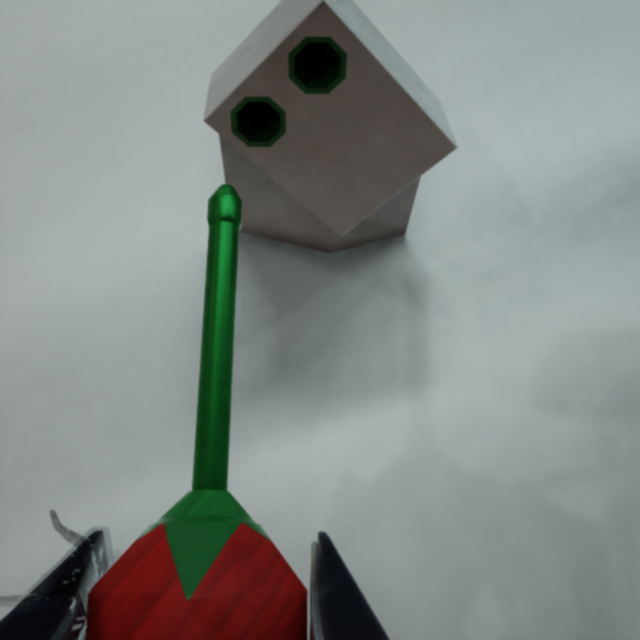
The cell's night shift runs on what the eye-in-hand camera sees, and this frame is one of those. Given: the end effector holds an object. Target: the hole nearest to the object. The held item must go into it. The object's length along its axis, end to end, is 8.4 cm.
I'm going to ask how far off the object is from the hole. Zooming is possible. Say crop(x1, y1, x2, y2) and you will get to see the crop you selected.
crop(70, 30, 380, 340)
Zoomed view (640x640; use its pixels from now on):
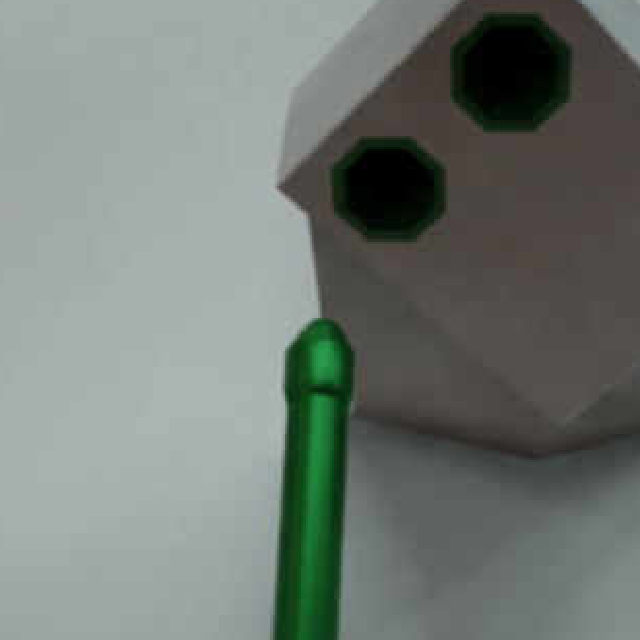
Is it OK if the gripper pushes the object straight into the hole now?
No. Swing the object's tail end 24° nearer to the camera, pivoting on its leading end. Shift the object 5.3 mm to the right. Then push it straight in.
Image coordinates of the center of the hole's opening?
(389,190)
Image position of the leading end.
(323,324)
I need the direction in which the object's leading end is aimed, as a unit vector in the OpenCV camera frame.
[-0.01, -0.93, 0.36]
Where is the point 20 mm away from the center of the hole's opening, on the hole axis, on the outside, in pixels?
(383,294)
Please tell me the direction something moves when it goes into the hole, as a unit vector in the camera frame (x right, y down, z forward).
[-0.04, -0.71, 0.71]
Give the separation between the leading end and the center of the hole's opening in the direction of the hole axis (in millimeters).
26.6 mm
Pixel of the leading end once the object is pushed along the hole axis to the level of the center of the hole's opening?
(338,181)
